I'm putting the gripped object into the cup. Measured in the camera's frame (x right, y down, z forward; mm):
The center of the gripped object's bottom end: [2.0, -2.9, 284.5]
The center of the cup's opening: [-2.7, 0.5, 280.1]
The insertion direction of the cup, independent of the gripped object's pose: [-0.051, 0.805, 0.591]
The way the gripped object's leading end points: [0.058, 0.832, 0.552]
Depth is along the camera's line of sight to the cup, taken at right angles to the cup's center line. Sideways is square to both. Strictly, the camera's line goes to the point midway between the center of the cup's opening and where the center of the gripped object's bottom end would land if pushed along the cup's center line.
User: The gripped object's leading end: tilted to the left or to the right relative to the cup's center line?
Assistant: Right
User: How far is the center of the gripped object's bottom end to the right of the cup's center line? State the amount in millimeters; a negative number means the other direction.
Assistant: +4.5
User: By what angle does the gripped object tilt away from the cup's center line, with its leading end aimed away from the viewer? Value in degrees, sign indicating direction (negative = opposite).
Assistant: -2.5
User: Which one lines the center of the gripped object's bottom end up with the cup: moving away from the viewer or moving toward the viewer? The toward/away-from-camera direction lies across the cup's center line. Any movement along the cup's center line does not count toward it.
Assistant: Toward
